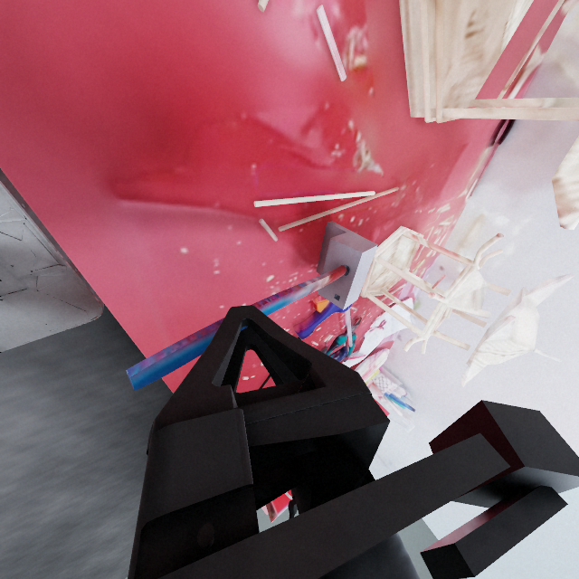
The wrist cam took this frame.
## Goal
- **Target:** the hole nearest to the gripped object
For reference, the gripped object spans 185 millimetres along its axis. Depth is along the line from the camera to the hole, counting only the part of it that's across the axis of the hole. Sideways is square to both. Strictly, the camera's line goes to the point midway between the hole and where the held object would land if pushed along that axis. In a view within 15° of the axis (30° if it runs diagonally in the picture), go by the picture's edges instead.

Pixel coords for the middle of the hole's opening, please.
[345, 270]
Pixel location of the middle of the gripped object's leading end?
[342, 270]
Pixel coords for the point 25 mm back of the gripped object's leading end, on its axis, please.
[329, 276]
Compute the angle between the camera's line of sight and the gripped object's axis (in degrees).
33
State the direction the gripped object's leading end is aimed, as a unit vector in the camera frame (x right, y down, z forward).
[0.66, -0.32, 0.68]
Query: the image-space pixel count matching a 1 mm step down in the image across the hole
1.0
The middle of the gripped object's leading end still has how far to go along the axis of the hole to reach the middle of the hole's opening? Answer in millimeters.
0.2 mm
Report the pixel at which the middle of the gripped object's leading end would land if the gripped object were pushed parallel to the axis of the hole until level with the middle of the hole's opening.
[342, 269]
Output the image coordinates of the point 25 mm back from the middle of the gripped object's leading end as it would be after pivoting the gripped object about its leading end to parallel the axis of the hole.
[327, 277]
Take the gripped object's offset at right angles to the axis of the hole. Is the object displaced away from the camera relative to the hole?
Yes
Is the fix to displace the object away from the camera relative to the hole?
No
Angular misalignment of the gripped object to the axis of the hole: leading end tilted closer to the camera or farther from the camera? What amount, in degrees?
5° farther
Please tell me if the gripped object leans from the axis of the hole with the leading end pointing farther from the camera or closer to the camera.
farther
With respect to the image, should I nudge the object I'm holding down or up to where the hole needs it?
down
